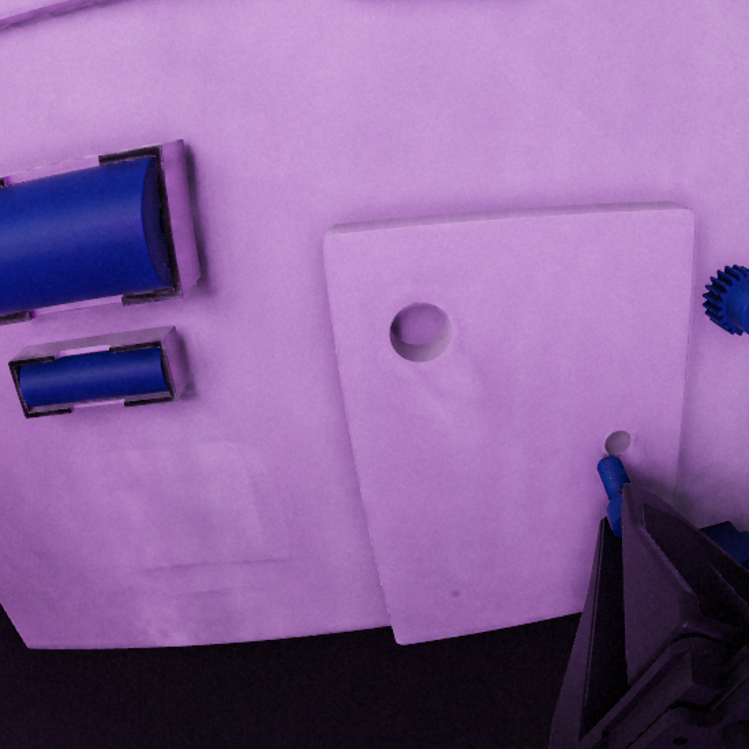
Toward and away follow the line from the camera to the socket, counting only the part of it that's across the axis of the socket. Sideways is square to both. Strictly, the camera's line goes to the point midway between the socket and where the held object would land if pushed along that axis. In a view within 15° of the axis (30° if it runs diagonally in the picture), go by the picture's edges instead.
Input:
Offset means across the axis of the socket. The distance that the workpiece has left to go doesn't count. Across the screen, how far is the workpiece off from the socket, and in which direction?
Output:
6 mm to the left
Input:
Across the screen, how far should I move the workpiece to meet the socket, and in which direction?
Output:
6 mm to the right
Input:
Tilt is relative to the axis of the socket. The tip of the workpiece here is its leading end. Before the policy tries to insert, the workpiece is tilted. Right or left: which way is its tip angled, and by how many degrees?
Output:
Right, 8 degrees
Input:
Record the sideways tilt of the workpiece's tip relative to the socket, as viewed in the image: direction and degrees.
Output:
Right, 8°
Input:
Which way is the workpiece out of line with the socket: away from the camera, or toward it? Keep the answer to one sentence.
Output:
It is out of line away from the camera.
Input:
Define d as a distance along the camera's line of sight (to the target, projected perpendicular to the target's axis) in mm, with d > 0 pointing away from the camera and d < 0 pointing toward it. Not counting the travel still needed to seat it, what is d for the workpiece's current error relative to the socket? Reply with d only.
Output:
3
